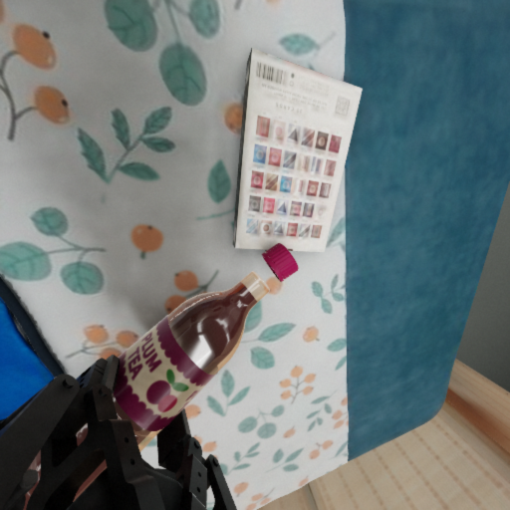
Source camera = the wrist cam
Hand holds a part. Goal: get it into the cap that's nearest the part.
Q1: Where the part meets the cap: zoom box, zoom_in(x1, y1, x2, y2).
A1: zoom_in(180, 220, 310, 350)
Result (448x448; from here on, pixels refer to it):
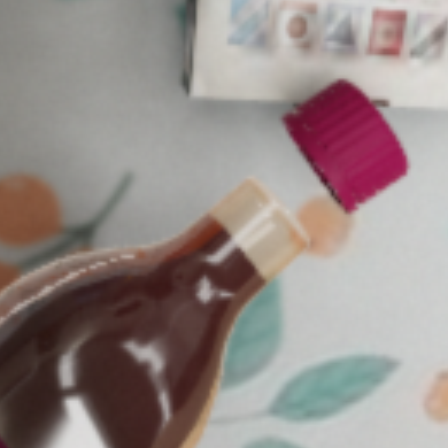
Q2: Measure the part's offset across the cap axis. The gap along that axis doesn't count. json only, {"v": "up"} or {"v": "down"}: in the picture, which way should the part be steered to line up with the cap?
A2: {"v": "up"}
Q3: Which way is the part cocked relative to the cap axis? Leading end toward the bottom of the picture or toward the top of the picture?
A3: up
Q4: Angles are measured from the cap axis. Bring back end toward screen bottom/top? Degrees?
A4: Toward screen top, 7°
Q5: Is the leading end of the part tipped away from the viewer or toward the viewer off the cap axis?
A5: away
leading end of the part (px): (278, 210)
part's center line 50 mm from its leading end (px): (138, 340)
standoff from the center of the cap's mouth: 15 mm
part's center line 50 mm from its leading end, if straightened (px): (131, 315)
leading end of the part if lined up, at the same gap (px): (268, 198)
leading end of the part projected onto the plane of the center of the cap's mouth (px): (321, 179)
